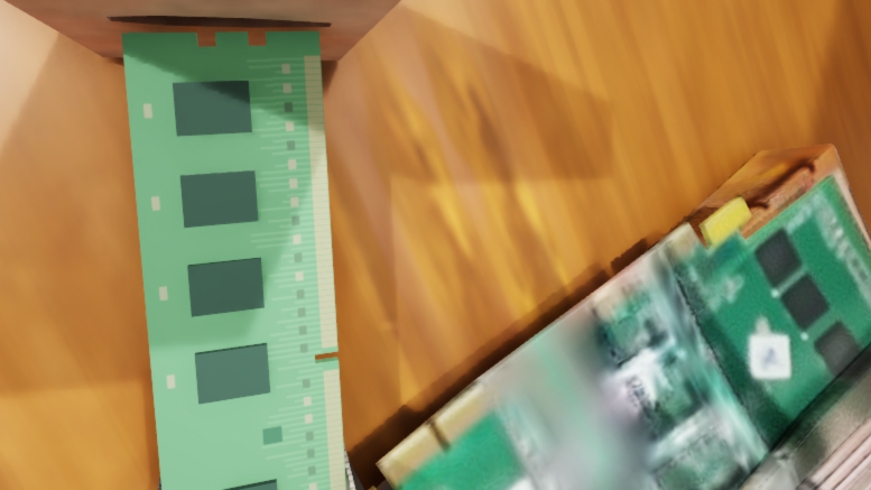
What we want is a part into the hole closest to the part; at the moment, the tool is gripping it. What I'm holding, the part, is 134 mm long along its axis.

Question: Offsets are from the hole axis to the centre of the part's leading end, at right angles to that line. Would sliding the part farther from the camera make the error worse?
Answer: Yes
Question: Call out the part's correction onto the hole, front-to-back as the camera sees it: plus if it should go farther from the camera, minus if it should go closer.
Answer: -2 mm
